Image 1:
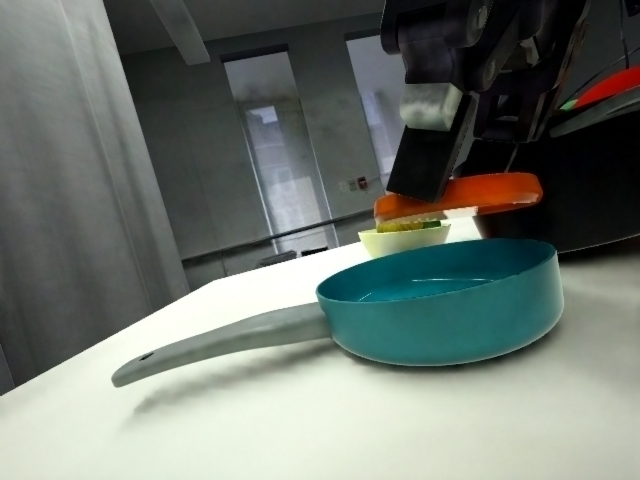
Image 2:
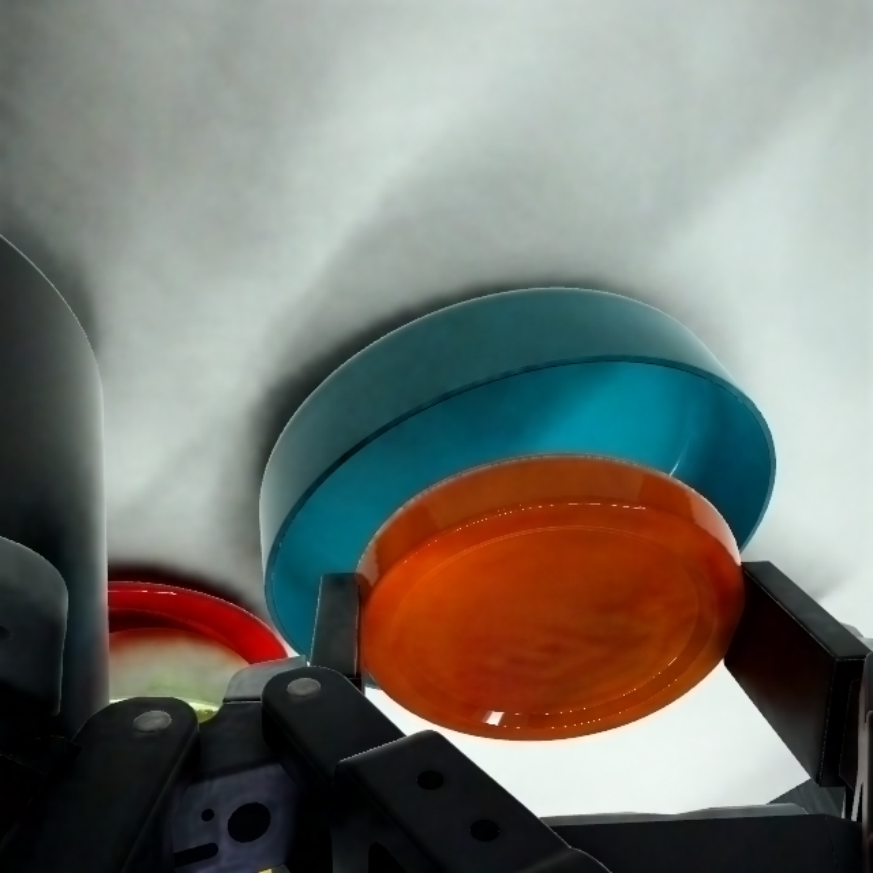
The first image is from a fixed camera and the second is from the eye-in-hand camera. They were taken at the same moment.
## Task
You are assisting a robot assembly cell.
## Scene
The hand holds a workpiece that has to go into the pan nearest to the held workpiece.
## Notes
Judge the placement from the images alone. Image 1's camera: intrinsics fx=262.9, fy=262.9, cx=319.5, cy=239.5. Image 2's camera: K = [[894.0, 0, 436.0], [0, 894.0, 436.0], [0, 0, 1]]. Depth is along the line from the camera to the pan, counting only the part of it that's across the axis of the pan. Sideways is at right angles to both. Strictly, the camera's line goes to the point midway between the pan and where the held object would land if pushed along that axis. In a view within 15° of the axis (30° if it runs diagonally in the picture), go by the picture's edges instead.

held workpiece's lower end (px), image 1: (449, 215)
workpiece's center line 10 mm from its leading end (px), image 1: (446, 195)
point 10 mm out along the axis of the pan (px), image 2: (540, 592)
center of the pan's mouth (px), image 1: (417, 264)
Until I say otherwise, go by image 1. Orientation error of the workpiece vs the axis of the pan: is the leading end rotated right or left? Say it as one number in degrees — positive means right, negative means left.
-7
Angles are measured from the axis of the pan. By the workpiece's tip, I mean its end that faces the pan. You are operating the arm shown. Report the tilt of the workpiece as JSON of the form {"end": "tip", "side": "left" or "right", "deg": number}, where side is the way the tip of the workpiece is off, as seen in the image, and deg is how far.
{"end": "tip", "side": "left", "deg": 7}
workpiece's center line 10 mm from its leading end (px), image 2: (548, 632)
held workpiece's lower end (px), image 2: (540, 588)
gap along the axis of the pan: 22 mm
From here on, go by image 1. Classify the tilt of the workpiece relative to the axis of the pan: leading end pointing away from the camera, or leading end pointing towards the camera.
towards
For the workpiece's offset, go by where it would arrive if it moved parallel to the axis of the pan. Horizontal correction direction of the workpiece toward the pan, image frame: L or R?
L
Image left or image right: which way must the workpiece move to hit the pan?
Image left
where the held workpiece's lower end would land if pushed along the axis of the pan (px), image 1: (459, 257)
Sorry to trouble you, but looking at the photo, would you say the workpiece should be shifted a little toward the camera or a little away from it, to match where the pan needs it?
away
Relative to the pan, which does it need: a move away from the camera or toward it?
away
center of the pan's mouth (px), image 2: (527, 555)
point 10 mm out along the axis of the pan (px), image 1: (413, 246)
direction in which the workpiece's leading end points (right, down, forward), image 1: [0.10, 0.99, -0.03]
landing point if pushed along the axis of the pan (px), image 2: (507, 501)
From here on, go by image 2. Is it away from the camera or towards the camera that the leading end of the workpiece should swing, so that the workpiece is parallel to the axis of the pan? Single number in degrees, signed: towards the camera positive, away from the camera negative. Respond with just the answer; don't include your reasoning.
6
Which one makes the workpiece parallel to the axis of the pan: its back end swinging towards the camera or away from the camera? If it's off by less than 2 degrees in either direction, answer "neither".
away
